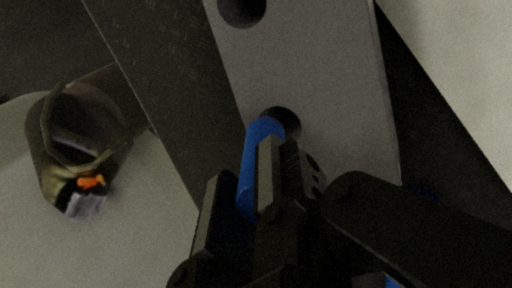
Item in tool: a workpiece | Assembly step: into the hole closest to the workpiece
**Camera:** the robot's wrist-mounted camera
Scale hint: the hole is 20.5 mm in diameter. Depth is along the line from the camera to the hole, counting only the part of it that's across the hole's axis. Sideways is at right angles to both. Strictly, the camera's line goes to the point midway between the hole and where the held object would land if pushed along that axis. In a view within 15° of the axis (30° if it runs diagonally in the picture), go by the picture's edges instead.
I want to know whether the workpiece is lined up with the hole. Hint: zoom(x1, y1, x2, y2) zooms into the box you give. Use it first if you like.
zoom(210, 70, 310, 170)
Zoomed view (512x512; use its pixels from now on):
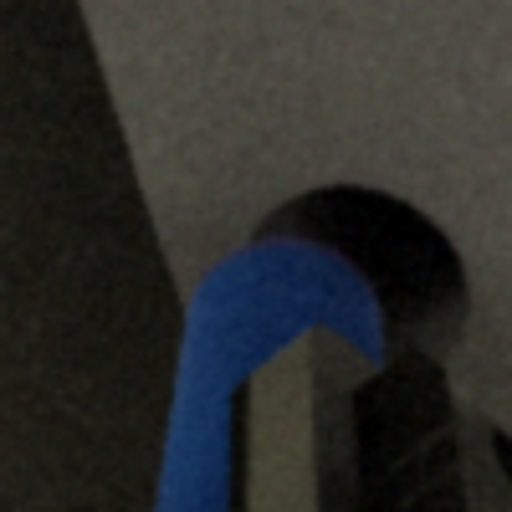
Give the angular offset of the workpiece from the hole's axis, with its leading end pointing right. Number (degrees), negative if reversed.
-12
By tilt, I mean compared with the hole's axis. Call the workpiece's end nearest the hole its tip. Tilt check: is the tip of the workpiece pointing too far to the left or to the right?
left
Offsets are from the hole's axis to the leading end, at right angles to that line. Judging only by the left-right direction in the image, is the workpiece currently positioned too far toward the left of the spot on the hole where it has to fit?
Yes
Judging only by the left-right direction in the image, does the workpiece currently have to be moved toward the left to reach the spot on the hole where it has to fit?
No
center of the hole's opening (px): (352,295)
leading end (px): (284,322)
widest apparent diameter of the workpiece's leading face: 194 px
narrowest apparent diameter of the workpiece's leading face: 172 px
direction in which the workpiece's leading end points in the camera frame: [0.05, -0.48, 0.87]
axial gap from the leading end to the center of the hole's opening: 10 mm
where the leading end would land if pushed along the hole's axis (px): (313,271)
